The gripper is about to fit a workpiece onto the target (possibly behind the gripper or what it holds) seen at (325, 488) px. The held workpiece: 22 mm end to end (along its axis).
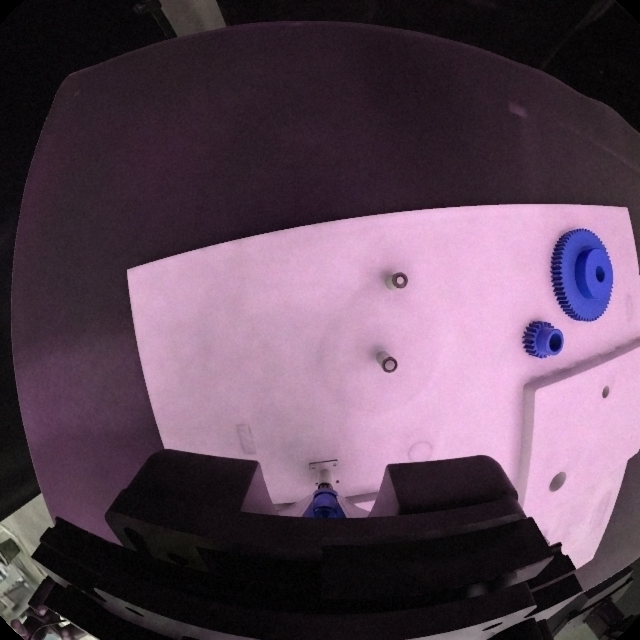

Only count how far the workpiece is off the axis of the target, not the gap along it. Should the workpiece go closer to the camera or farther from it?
Closer
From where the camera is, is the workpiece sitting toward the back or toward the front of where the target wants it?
back
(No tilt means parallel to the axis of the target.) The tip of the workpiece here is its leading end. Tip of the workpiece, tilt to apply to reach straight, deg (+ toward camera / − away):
-4.2°
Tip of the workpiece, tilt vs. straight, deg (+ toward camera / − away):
4.2°
